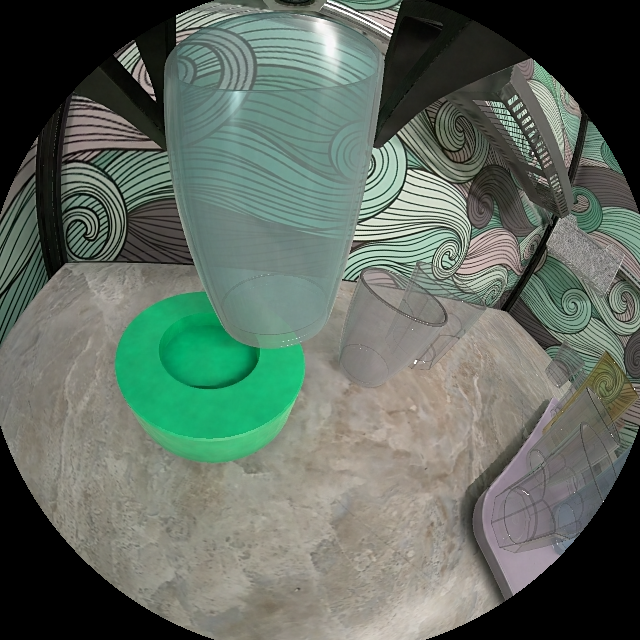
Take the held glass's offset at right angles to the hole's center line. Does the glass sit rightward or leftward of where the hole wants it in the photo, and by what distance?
Rightward, 34.3 mm
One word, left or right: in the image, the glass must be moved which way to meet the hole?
left
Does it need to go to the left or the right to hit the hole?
left
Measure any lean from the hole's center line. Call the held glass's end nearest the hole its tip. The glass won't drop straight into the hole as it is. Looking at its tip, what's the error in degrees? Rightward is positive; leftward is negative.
+15°
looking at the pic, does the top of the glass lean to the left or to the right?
left
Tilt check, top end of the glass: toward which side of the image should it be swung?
Right
